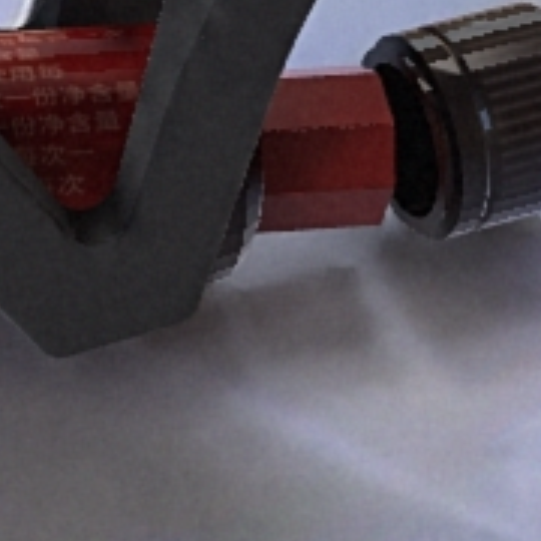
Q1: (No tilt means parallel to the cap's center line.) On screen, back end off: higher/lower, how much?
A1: Higher, 10°
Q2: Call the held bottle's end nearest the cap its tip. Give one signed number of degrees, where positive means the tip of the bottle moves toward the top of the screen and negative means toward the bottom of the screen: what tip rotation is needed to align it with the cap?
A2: 10
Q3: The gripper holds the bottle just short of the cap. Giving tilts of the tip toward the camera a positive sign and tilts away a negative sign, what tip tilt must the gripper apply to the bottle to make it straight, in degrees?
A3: -3°
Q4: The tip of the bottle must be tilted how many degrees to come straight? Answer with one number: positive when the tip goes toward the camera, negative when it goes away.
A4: -3°
